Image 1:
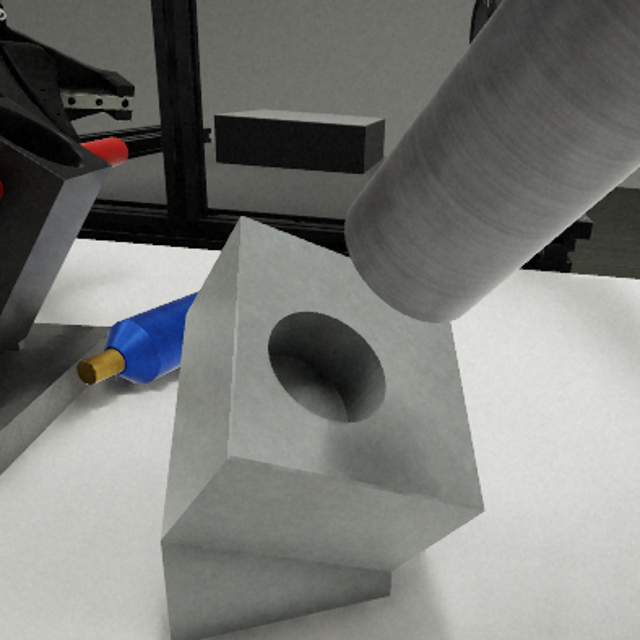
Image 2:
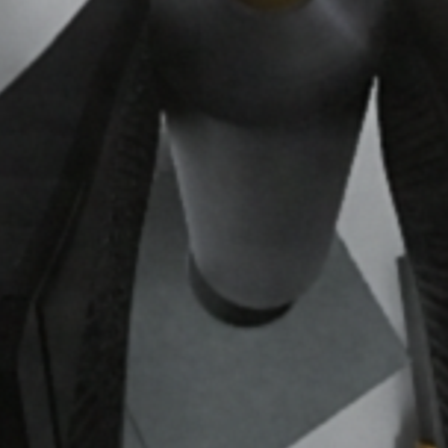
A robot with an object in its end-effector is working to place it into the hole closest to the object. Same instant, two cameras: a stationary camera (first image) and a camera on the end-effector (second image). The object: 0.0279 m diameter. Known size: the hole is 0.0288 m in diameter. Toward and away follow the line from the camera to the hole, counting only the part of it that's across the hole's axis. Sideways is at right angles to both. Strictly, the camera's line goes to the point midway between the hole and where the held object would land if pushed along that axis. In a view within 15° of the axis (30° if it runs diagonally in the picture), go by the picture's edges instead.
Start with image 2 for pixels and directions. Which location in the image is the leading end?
(261, 234)

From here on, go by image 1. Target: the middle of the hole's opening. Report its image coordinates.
(329, 365)

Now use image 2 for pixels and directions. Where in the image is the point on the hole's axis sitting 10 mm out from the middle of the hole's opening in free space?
(249, 256)

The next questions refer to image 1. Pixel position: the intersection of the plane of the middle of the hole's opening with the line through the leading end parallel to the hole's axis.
(320, 365)

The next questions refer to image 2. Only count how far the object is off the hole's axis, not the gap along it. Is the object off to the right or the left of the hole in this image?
The right

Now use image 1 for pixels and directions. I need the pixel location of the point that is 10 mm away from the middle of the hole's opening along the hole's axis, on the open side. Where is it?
(352, 338)

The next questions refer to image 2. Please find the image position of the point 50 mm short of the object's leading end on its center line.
(263, 152)

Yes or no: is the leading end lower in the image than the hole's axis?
no

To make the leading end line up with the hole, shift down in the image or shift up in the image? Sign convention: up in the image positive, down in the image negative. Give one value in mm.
-2.0

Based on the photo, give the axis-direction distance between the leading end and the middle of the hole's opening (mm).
35.3 mm

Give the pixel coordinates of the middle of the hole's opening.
(248, 259)

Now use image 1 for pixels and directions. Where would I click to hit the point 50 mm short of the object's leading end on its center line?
(619, 36)

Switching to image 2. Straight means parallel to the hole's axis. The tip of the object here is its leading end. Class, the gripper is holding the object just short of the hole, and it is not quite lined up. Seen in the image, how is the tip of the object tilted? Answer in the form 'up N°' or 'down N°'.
down 9°

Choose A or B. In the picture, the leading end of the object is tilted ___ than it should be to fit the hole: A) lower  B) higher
A

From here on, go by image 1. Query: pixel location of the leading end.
(410, 259)

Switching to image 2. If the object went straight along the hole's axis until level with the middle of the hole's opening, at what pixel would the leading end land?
(255, 250)
